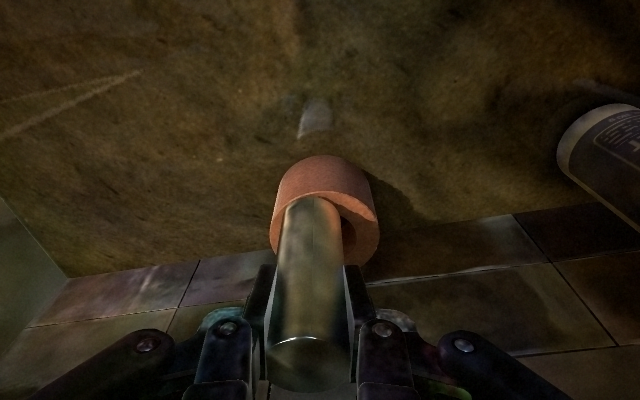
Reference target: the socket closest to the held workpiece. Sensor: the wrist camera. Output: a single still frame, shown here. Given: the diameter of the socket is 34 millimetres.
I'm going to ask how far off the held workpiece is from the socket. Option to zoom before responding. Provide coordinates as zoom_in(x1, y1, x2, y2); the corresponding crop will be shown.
zoom_in(180, 70, 510, 400)
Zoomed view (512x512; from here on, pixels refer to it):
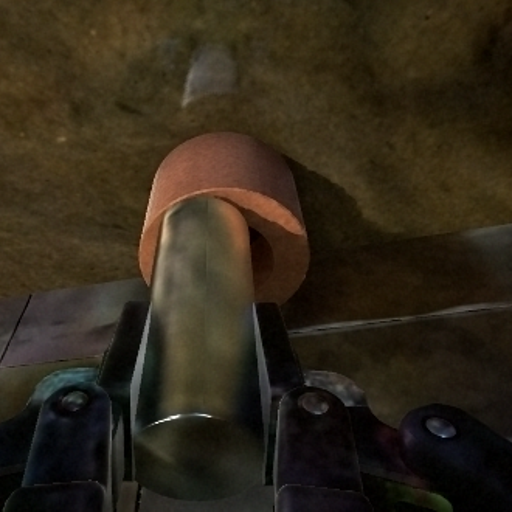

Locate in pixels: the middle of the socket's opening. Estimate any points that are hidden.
(224, 261)

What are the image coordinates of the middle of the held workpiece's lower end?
(203, 233)

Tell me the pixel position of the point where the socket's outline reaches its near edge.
(225, 220)

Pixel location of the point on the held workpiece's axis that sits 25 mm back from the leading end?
(201, 285)

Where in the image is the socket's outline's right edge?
(274, 262)

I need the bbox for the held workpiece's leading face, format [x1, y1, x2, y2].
[158, 195, 248, 268]

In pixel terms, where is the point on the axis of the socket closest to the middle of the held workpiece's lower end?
(224, 265)

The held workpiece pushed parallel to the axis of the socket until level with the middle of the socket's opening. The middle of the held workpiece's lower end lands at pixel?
(204, 230)

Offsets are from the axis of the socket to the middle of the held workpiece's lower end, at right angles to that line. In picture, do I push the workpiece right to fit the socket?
Yes

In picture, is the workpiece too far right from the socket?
No

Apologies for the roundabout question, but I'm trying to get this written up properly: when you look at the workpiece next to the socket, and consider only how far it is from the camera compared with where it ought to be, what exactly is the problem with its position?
It's too close to the camera

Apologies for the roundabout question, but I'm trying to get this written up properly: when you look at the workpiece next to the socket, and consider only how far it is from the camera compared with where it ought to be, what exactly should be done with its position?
Move it farther from the camera

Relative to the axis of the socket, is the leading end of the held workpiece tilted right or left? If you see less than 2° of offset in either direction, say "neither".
neither

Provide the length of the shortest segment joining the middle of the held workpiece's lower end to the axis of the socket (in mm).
15
